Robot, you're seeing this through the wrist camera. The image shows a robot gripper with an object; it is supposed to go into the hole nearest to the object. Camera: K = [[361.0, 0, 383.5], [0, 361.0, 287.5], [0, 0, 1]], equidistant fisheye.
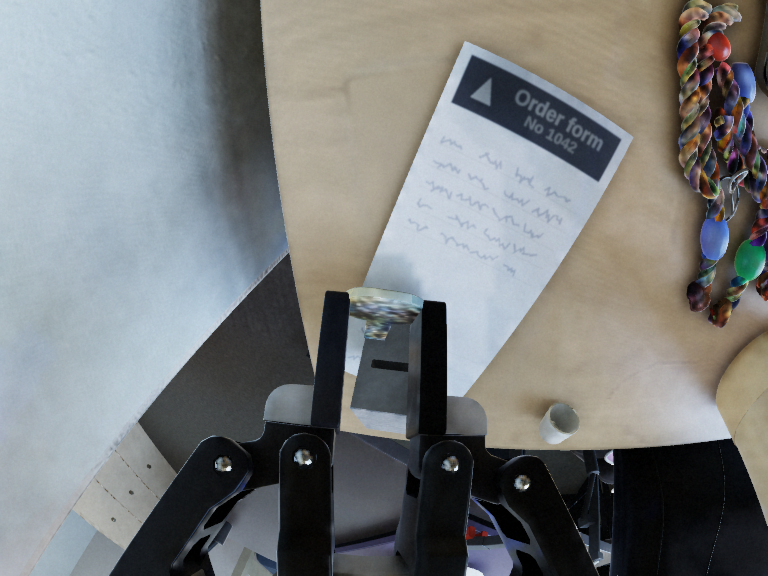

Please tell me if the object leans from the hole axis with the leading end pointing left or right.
Left

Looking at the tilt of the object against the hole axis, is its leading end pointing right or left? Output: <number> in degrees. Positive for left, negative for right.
+8

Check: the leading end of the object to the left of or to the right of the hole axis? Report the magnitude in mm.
4.2 mm left

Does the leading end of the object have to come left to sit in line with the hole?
No

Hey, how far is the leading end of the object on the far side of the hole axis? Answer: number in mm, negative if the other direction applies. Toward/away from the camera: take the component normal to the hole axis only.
+4.1

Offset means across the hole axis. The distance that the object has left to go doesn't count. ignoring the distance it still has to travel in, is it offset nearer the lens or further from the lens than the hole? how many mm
further from the lens, 4.1 mm

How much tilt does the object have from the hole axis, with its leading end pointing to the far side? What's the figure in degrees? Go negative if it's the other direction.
+18

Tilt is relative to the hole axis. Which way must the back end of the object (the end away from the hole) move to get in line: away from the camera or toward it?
Away from the camera

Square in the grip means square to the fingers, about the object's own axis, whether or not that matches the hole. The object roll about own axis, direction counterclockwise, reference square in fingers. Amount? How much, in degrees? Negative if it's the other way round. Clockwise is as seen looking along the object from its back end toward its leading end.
-3

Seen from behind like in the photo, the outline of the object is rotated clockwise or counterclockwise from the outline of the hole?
counterclockwise

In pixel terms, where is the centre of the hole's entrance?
(393, 365)

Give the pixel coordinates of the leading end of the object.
(374, 335)

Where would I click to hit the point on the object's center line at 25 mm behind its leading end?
(379, 320)

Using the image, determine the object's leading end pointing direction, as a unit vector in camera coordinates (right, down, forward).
[-0.09, 0.33, 0.94]

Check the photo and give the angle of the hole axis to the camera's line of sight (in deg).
22

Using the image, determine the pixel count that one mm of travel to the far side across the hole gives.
2.0

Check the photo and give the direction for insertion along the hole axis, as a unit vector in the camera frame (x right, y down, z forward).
[0.12, 0.56, 0.82]

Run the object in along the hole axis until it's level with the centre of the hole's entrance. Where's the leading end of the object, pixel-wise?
(382, 360)
